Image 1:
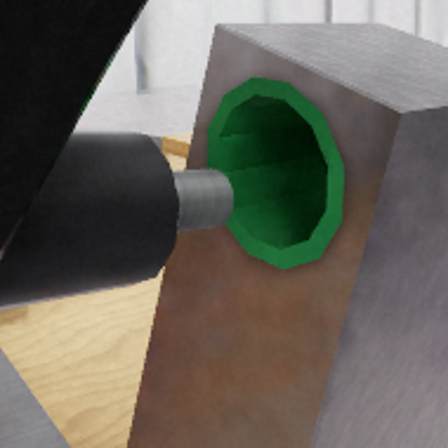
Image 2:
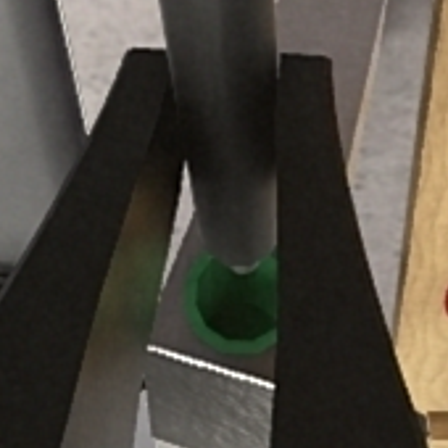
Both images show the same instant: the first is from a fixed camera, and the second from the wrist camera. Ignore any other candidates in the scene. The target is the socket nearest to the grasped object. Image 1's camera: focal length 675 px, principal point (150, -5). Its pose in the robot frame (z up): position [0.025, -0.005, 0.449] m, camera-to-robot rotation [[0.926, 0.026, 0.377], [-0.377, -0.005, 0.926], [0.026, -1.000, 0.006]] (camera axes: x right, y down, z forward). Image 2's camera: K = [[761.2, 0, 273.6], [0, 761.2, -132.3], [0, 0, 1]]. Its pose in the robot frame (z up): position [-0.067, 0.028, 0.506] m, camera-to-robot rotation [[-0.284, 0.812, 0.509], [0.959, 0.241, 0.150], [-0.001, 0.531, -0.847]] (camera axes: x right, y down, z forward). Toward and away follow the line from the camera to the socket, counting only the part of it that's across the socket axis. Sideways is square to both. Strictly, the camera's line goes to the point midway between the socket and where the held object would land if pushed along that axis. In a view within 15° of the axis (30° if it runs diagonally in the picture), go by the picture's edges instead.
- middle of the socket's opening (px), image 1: (267, 170)
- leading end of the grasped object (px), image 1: (215, 197)
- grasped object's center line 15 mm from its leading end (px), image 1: (102, 207)
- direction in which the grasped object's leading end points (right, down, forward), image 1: [0.76, 0.13, 0.64]
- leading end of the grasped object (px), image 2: (243, 256)
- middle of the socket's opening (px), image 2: (242, 292)
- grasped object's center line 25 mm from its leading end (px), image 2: (236, 182)
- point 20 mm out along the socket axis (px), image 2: (243, 226)
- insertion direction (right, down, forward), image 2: [-0.03, 0.85, 0.53]
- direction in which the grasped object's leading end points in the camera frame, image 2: [0.02, 0.79, 0.62]
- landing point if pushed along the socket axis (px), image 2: (243, 281)
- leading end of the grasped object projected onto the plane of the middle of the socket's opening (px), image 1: (266, 186)

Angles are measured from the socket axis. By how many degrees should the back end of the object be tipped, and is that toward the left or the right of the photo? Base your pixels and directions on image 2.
3°, toward the right.

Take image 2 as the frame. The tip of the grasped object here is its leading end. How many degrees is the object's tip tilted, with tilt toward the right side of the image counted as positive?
3°

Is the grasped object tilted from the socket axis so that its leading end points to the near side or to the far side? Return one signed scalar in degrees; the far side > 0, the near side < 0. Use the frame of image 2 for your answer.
6

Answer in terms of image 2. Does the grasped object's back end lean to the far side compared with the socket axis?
no

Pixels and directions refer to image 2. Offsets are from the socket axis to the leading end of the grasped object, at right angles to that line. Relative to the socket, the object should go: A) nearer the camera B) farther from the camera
A

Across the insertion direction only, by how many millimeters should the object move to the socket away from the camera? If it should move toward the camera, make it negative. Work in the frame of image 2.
-2 mm

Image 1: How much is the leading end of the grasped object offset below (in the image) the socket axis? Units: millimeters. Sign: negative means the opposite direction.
2

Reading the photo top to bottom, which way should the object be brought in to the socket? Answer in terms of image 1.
Toward the top

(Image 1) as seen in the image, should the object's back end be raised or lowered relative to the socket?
it should be lowered.

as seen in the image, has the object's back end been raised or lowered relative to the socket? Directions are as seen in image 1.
it's been raised.
